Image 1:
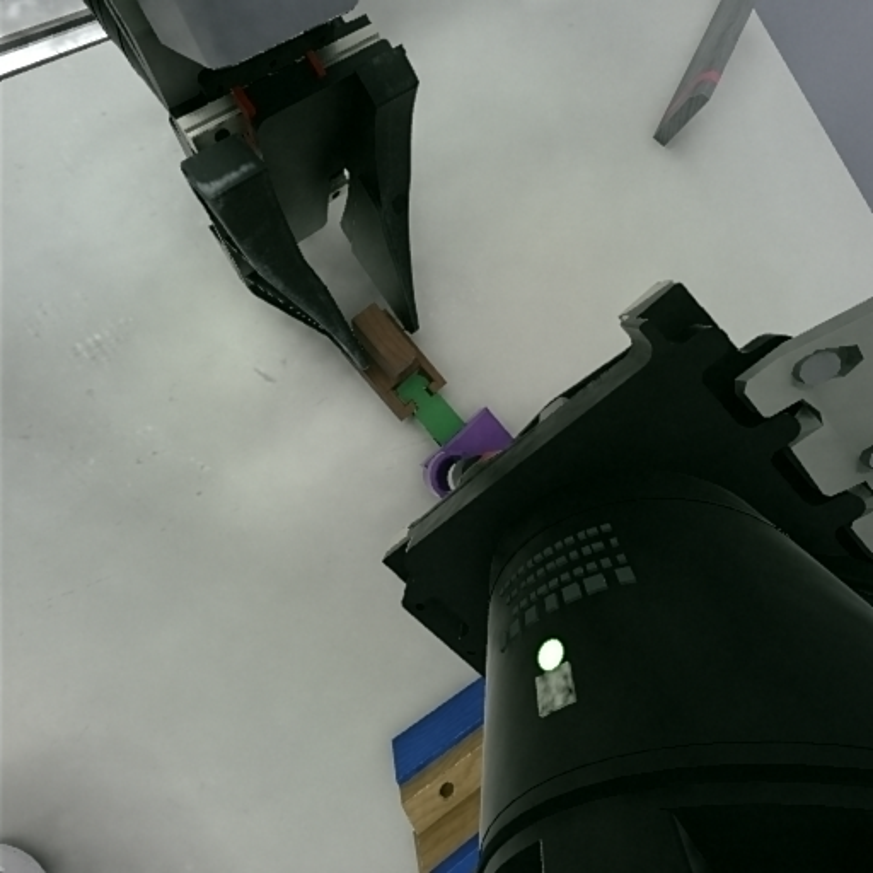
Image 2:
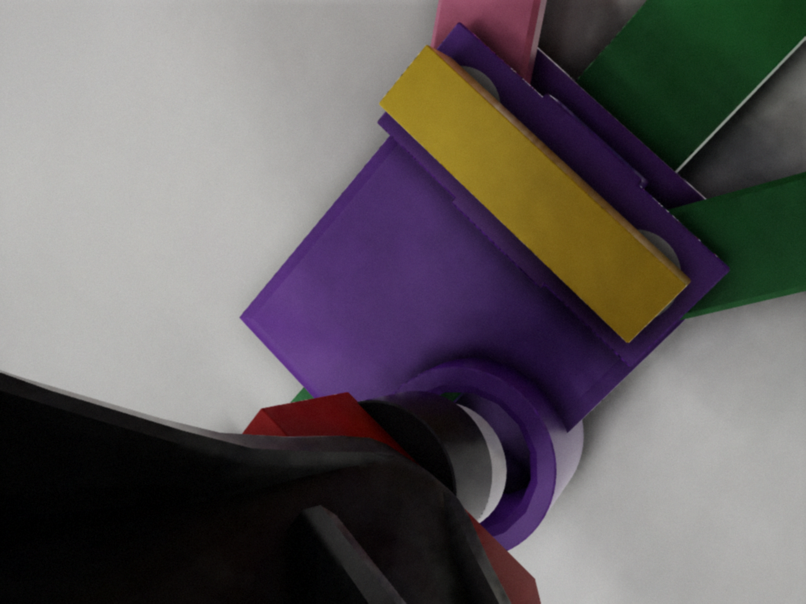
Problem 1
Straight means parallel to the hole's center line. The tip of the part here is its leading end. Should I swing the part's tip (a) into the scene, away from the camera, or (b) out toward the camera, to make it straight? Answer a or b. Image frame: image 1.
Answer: a

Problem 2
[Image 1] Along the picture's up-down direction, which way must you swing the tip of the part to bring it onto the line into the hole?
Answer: Upward

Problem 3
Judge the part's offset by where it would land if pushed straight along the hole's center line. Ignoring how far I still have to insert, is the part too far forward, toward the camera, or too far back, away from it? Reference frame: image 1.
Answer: It's too far back.

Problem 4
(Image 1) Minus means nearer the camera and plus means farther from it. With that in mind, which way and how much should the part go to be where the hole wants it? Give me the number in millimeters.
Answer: -2.3 mm

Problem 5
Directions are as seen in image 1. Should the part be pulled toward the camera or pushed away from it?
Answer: pulled

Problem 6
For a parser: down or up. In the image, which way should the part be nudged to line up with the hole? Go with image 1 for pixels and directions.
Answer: up
